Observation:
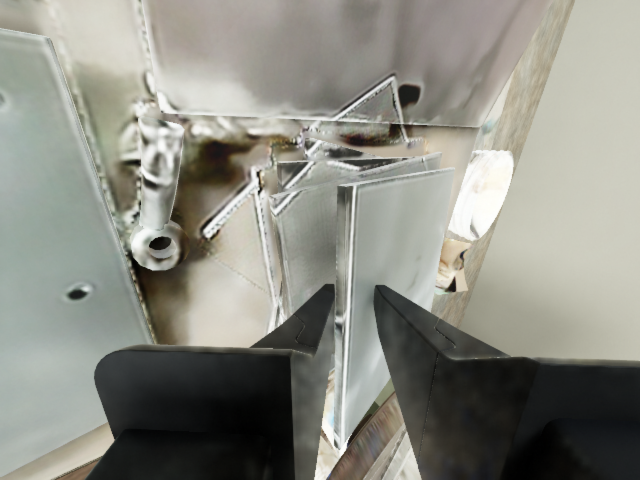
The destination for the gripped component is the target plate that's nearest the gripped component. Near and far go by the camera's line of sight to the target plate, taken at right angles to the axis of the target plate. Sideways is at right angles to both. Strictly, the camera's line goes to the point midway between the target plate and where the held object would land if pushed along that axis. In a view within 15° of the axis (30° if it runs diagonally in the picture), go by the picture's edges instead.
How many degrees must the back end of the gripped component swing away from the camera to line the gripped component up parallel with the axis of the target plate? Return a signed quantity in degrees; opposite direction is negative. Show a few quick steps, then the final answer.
Leading end at (400, 283)
10 mm back along its center line: (417, 289)
If it were straight, that would be at (415, 292)
The difference has a component of 0.9 px further from the camera
At about 0.74 px/mm, that's 0.9 / 0.74 = 1.2 mm
Its back end leans asin(1.2 / 10) = 7° that way, so its leading end points nearer to the camera
Final answer: -7

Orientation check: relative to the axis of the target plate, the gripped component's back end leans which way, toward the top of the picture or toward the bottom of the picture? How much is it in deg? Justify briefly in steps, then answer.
Leading end at (400, 283)
10 mm back along its center line: (417, 289)
If it were straight, that would be at (415, 292)
The difference has a component of 3.1 px toward the top of the picture
At about 1.8 px/mm, that's 3.1 / 1.8 = 1.7 mm
Its back end leans asin(1.7 / 10) = 10° that way, so its leading end points toward the bottom of the picture
Final answer: Up, 10°

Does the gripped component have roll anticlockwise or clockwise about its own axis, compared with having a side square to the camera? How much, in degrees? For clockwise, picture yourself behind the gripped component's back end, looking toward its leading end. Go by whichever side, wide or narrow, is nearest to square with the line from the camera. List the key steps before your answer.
Across its leading end, its midline runs from (391, 366) to (413, 172)
Square to the camera, that would run from (367, 388) to (431, 184)
So it's rolled about 30° anticlockwise
Final answer: Anticlockwise, 30°

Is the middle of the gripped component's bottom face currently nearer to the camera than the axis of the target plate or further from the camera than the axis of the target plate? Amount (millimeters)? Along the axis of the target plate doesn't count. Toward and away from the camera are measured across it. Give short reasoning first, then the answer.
Leading end at (400, 283), target plate at (375, 269)
Gap along the axis ≈ 18.5 mm
Pushed straight on, it lands at (376, 270)
Its miss has a component of 0.5 px further from the camera
Scale that way ≈ 0.85 px/mm
Offset = 0.5 / 0.85 = 0.6 mm
Final answer: Further, 0.6 mm

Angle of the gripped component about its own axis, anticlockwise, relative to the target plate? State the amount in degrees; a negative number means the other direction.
-8
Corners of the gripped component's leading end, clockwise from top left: (336, 185), (449, 167), (424, 320), (332, 445)
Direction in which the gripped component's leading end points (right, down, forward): [-0.75, -0.21, 0.63]
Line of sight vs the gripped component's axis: 72°
